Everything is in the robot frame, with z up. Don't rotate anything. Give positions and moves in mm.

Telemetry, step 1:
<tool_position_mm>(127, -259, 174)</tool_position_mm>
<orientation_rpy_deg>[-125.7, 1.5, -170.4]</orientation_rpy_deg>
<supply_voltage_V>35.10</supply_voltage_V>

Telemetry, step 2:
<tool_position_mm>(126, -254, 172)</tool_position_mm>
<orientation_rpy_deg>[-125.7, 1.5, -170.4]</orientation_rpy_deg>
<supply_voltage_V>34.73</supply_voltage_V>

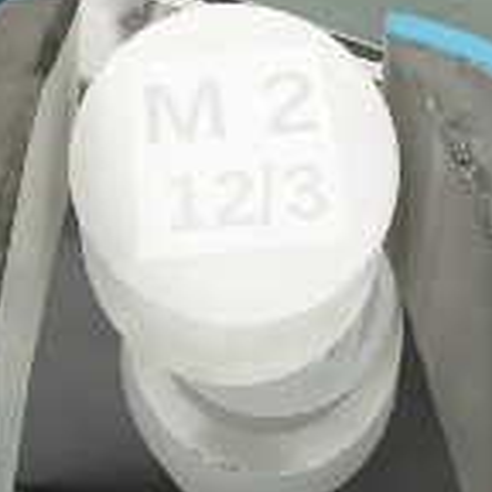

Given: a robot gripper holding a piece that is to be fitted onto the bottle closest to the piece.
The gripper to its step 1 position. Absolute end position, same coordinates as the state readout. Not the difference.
(127, -259, 174)

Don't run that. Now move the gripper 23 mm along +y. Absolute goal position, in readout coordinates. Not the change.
(126, -231, 172)
